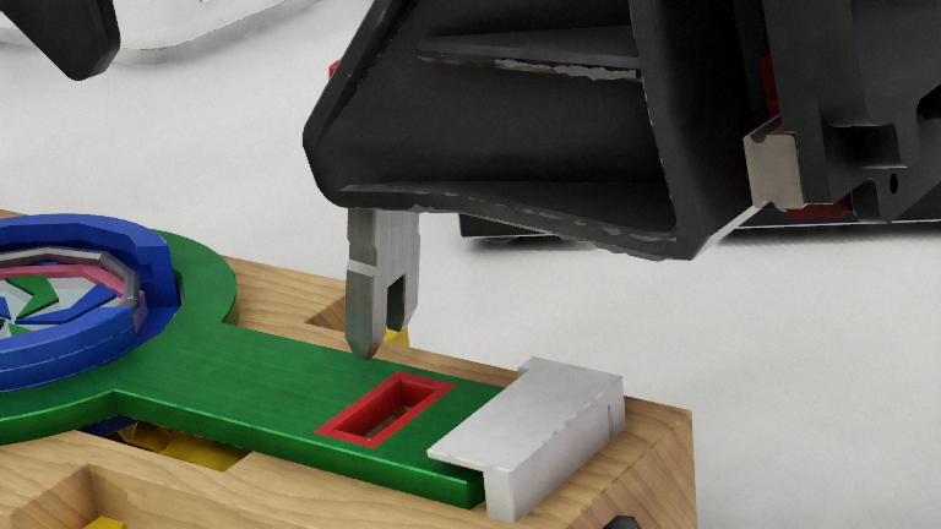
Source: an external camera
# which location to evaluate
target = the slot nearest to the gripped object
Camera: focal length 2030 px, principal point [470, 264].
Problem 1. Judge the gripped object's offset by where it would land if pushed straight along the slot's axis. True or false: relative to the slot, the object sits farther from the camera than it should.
True
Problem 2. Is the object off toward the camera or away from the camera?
away from the camera
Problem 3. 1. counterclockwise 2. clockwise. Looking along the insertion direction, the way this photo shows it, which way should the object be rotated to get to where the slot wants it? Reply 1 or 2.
2
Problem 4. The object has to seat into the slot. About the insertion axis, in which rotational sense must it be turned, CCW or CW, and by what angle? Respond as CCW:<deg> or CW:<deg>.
CW:7
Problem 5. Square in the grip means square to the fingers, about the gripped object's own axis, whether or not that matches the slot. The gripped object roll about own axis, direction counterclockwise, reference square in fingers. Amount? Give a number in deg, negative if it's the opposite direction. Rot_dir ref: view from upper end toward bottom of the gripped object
+7
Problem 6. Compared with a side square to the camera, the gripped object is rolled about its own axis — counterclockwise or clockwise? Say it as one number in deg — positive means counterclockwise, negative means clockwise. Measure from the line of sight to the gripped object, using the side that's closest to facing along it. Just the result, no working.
-28
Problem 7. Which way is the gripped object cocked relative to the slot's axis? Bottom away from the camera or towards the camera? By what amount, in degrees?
Away, 5 deg
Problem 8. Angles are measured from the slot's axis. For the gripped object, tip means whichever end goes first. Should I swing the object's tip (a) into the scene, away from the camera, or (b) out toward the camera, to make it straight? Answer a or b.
b
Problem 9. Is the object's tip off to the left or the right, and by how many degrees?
The left, 7°
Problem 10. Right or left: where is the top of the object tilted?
right
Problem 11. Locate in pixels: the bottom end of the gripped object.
[381, 342]
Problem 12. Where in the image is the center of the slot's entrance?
[386, 408]
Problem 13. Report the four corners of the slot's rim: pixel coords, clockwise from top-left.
[337, 428], [401, 381], [434, 388], [370, 436]
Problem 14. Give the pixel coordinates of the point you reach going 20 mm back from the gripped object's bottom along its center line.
[384, 234]
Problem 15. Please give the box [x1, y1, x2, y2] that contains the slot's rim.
[337, 381, 434, 436]
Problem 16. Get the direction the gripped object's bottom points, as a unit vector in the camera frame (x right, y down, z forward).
[-0.05, 0.88, 0.48]
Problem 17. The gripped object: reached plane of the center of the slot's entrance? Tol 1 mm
No
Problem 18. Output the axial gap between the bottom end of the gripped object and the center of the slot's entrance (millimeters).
6.1 mm
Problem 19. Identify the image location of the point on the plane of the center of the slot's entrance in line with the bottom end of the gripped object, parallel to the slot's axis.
[385, 375]
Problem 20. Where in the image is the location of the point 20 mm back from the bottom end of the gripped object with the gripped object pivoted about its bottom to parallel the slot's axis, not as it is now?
[368, 230]
